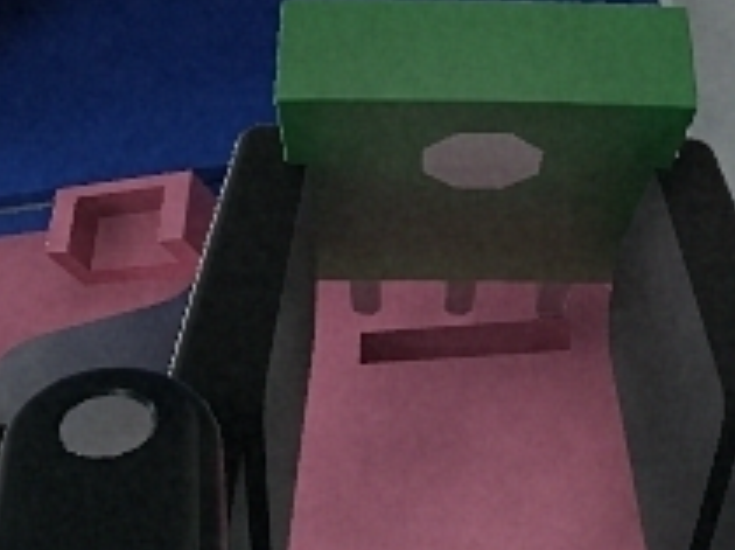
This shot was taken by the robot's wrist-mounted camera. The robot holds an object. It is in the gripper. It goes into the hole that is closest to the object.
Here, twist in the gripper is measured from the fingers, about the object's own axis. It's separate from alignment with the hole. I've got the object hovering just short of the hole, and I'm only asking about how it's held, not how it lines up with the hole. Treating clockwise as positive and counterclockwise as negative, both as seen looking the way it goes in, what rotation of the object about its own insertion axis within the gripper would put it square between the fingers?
2°
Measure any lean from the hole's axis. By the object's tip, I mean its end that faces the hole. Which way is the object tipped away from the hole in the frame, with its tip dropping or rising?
rising
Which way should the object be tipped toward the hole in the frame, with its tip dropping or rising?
dropping
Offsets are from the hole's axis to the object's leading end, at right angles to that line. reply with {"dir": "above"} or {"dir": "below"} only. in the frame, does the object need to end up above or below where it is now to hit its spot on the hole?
{"dir": "below"}
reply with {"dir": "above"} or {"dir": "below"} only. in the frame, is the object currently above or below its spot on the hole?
{"dir": "above"}
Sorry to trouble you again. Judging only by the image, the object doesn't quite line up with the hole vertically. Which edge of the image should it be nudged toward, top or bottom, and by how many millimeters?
Bottom, 2.2 mm
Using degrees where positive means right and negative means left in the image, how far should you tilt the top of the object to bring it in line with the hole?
-17°
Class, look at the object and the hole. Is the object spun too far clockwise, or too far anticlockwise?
anticlockwise
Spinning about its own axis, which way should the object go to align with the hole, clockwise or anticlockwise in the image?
It should go clockwise.
